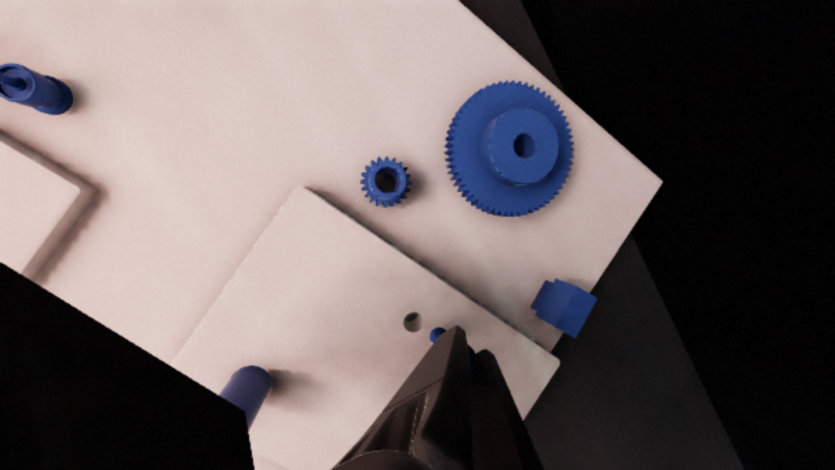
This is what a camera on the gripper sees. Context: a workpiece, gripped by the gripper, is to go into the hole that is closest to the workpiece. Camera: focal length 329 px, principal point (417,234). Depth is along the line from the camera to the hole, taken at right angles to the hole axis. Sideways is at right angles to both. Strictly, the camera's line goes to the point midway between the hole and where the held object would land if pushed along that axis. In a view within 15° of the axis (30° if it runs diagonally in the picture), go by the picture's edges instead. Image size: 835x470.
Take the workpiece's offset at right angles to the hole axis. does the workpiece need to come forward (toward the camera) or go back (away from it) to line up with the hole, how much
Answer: forward, 10.5 mm

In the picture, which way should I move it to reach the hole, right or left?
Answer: left

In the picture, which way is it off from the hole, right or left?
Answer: right

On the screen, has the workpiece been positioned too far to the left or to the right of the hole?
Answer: It has been positioned too far to the right.
